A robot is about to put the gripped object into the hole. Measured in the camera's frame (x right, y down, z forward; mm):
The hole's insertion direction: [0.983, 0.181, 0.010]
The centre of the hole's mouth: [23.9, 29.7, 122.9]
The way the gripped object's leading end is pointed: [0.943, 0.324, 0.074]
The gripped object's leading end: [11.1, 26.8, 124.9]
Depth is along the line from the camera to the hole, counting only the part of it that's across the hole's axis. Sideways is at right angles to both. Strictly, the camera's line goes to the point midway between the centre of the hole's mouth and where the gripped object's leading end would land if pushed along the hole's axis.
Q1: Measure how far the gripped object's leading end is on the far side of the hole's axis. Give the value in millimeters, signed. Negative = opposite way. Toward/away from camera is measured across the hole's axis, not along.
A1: 2.0

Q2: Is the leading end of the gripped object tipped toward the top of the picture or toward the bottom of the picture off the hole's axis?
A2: down

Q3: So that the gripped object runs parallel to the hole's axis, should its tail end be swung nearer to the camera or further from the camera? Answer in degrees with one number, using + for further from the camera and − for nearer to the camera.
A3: 5

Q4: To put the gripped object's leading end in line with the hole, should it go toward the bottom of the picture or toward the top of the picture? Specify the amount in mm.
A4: down, 0.9 mm
